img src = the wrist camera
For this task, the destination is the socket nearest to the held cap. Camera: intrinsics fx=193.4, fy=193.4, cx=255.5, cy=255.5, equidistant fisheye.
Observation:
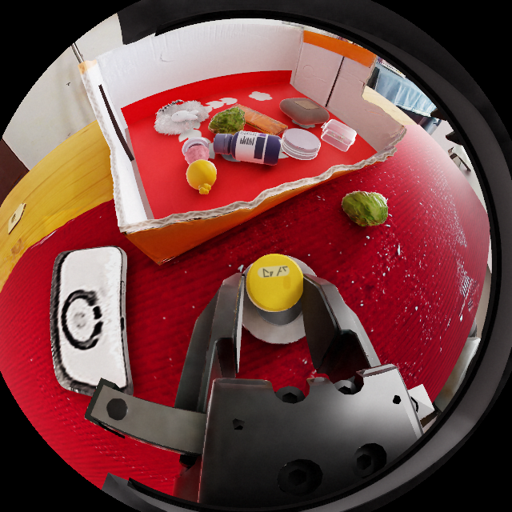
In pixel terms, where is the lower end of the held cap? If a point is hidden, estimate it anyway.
(273, 284)
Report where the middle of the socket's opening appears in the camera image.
(281, 298)
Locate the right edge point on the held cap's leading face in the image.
(299, 284)
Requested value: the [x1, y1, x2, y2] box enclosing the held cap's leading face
[246, 258, 299, 311]
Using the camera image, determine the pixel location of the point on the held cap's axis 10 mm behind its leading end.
(275, 282)
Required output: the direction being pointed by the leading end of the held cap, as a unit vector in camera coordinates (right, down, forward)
[-0.03, 0.28, 0.96]
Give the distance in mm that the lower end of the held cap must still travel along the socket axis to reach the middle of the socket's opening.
Can't tell exactly from nearly end-on: roughly 0 to 9 mm. A look from the side would settle it.
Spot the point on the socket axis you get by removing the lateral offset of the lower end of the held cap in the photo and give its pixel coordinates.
(282, 297)
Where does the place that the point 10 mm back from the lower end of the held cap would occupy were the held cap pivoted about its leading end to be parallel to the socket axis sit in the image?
(276, 281)
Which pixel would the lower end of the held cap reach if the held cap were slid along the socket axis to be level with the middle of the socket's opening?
(272, 285)
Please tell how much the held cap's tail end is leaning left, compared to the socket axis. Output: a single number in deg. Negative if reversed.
3
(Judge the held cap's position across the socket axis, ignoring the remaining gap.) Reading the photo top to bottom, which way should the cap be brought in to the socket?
Toward the bottom
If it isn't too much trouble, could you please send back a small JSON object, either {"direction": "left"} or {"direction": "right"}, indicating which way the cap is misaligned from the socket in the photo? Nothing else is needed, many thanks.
{"direction": "left"}
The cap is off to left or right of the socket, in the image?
Left
